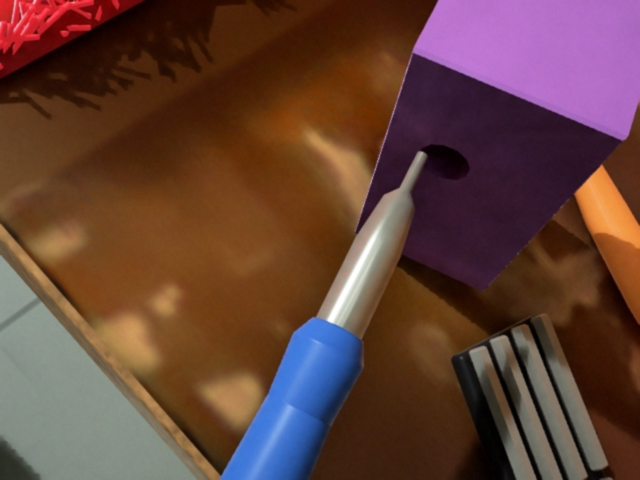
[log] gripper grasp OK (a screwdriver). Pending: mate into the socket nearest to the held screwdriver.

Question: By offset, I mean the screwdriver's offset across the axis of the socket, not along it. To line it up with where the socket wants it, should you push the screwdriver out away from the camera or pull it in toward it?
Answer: Push out
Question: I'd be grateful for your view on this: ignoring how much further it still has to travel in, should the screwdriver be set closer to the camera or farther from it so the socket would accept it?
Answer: farther
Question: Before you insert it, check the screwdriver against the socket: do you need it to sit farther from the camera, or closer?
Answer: Farther
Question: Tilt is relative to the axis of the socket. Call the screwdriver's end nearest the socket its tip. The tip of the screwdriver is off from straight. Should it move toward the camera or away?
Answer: away
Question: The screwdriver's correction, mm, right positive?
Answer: 3 mm
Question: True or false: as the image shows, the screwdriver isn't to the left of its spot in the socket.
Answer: False
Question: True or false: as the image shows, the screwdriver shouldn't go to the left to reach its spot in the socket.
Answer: True
